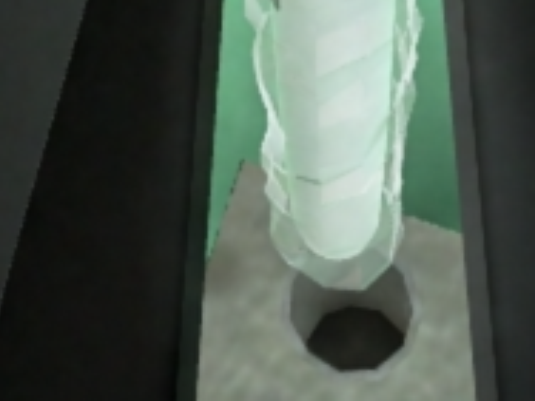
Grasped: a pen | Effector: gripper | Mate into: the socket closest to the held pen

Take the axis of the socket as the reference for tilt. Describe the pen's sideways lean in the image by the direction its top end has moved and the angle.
Right, 3°
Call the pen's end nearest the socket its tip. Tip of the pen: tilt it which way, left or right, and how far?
3° to the right
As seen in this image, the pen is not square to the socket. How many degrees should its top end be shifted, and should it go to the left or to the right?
3 degrees, to the left
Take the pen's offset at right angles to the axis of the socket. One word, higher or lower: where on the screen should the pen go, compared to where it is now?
lower
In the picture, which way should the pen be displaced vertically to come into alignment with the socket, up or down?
Down
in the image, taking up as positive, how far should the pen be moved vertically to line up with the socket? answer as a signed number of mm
-1.8 mm
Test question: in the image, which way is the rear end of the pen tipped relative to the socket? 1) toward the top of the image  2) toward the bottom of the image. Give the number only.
1
